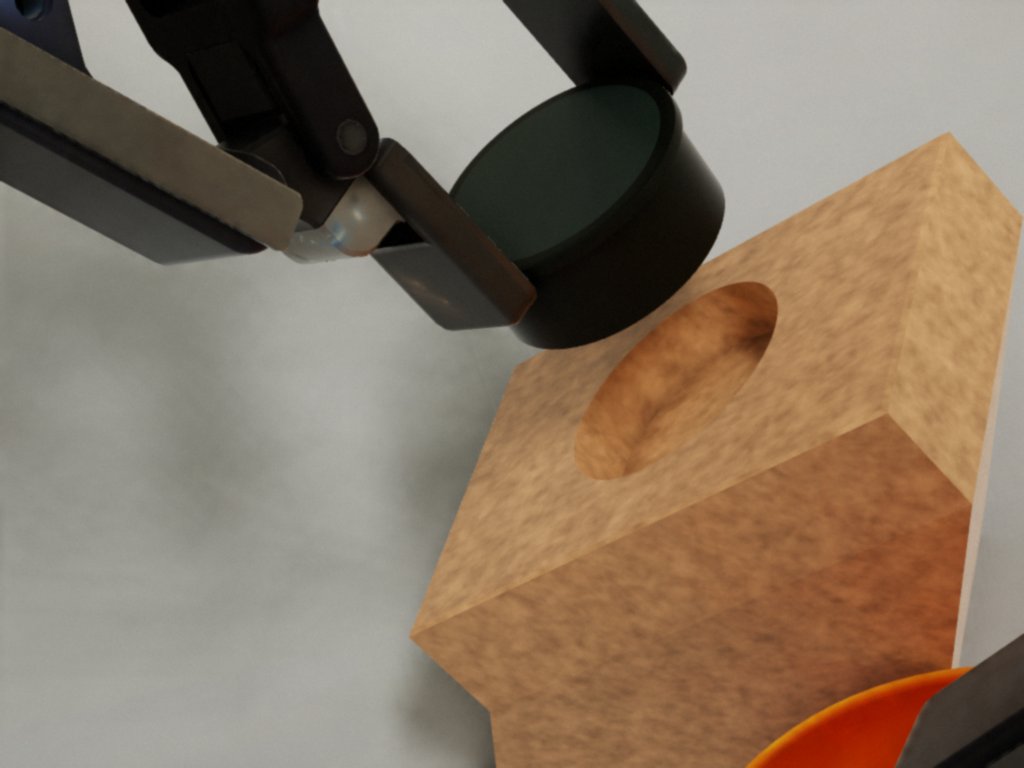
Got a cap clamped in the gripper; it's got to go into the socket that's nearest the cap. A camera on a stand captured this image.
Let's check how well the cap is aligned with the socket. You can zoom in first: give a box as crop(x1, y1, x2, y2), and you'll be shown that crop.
crop(360, 0, 960, 600)
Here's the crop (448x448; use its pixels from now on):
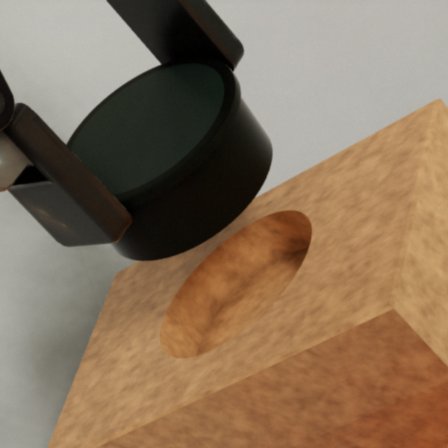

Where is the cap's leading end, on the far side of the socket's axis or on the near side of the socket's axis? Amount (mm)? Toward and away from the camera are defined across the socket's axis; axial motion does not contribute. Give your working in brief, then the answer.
Leading end at (189,190), socket at (234,283)
Gap along the axis ≈ 18.7 mm
Pushed straight in, it lands at (241,244)
Its miss has a component of 22.7 px to the far side
Scale that way ≈ 1.74 px/mm
Offset = 22.7 / 1.74 = 13.0 mm
=> 13.0 mm to the far side

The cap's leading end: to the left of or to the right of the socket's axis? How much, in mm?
7.2 mm right

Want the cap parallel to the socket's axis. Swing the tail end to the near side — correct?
no

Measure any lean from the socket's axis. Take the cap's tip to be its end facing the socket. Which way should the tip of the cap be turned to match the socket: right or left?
Right

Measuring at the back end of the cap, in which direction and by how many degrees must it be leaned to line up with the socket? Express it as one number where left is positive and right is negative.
+6°
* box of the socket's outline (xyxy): [160, 210, 311, 358]
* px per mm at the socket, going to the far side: 1.8
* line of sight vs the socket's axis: 66°
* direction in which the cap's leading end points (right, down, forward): [0.53, 0.65, 0.54]
